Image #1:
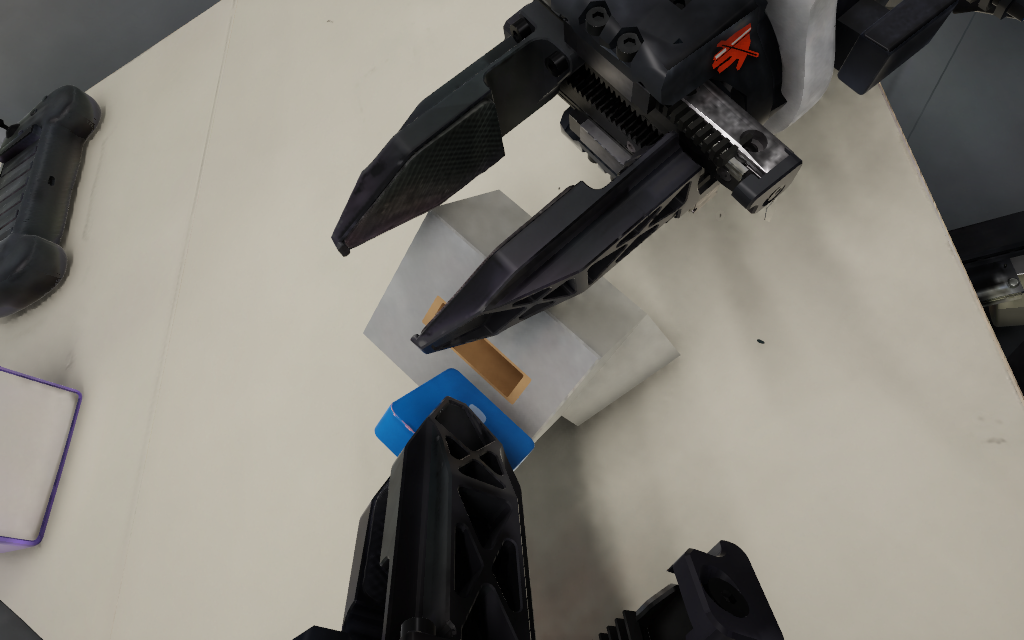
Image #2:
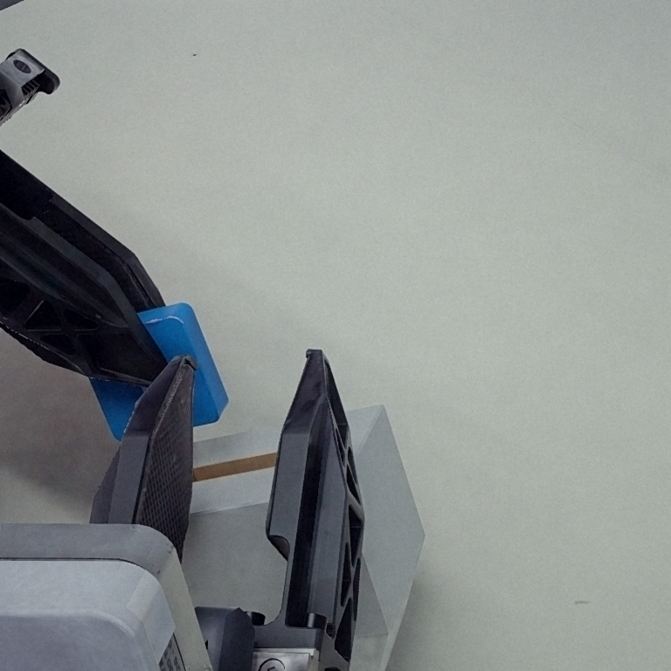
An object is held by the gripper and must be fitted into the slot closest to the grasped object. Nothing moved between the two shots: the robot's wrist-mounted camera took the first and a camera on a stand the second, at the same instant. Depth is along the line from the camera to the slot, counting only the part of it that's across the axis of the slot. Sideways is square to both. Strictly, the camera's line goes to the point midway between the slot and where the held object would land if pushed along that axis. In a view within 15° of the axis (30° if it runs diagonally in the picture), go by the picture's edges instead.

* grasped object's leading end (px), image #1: (486, 414)
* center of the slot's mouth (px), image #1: (475, 349)
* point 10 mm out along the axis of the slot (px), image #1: (457, 361)
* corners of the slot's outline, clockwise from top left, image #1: (442, 302), (524, 375), (507, 397), (428, 325)
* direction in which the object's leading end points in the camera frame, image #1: [0.42, -0.24, 0.87]
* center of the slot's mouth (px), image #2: (242, 465)
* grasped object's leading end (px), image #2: (173, 424)
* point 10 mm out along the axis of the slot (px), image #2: (230, 432)
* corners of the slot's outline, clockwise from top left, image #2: (192, 468), (303, 447), (293, 463), (180, 484)
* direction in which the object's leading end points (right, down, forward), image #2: [0.32, 0.88, 0.34]
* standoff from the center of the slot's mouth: 14 mm
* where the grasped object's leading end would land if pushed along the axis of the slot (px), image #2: (190, 470)
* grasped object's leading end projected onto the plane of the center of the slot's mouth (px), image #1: (510, 395)
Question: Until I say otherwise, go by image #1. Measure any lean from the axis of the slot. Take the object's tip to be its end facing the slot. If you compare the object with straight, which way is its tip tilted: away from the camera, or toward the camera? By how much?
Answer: Away from the camera, 4 degrees
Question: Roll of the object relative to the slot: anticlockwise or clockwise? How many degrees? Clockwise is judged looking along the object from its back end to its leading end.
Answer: 0°
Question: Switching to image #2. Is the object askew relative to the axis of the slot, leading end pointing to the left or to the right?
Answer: right
